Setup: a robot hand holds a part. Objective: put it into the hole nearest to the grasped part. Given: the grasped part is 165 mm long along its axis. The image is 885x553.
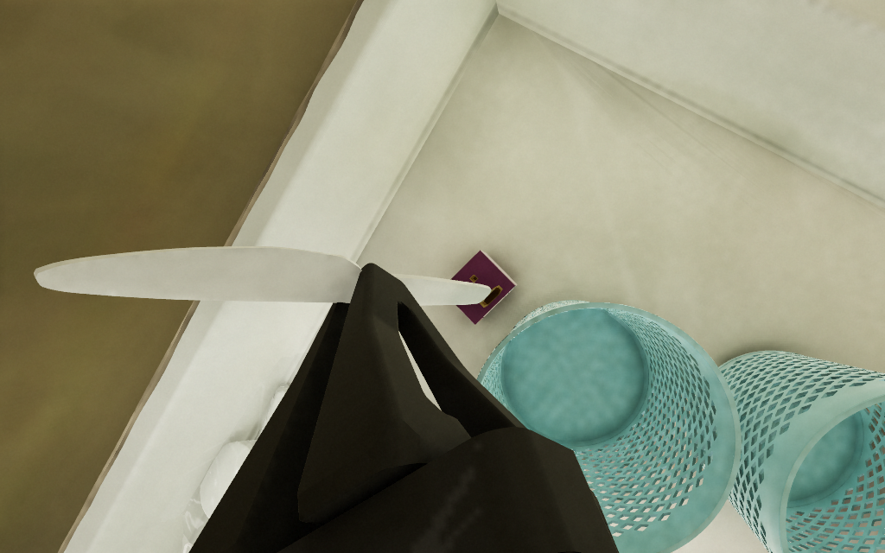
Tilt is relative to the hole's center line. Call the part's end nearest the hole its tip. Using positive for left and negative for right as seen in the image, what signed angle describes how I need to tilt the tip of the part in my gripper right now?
18°
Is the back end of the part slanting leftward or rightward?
It slants leftward.
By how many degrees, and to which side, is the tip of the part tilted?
18° to the right
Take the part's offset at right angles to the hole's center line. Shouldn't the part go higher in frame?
No
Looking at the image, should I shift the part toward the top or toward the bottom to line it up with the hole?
Shift it toward the bottom of the image.
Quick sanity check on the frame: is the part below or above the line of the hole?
Above
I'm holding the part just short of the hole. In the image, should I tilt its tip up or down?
Up
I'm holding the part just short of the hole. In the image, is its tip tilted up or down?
Down
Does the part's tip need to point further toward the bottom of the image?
No
